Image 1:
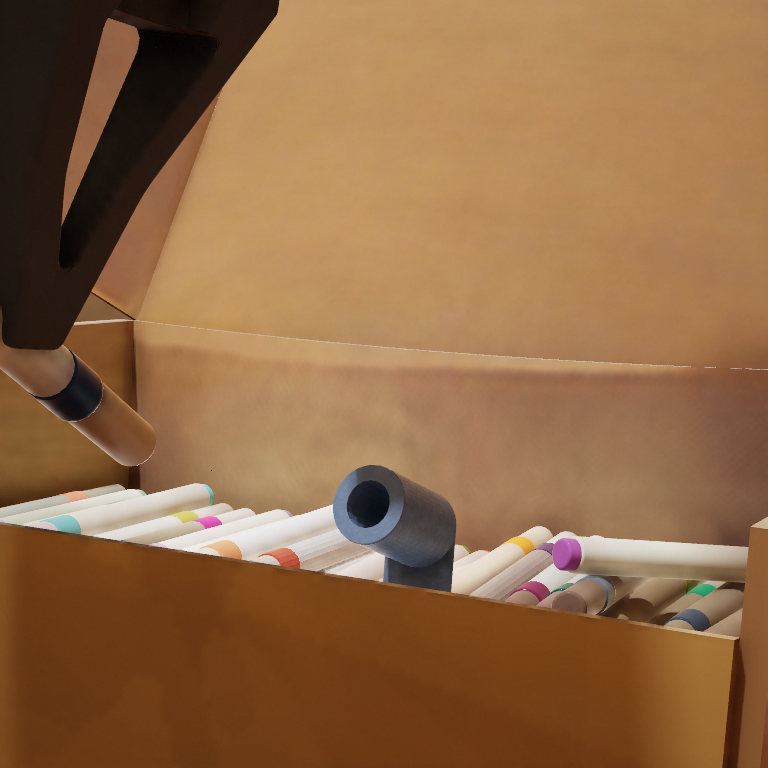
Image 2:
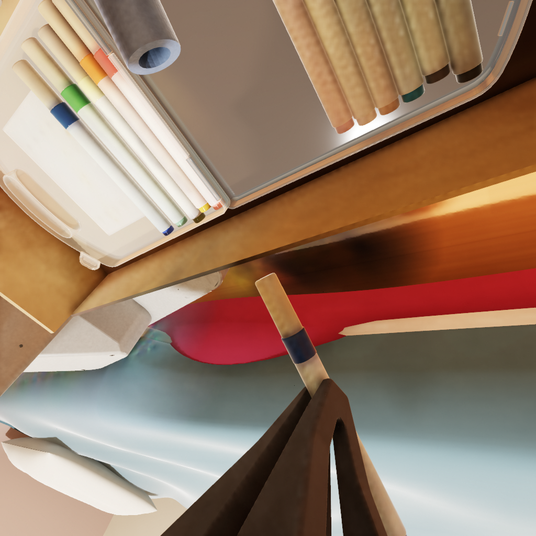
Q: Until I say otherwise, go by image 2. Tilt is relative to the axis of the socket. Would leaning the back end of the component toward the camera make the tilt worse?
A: Yes
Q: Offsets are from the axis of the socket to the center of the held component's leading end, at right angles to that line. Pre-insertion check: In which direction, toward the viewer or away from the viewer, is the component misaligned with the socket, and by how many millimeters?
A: Away from the viewer, 9 mm
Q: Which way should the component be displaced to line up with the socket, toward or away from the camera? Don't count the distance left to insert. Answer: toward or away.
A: toward
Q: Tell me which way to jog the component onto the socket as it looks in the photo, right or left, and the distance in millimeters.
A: Left, 2 millimeters
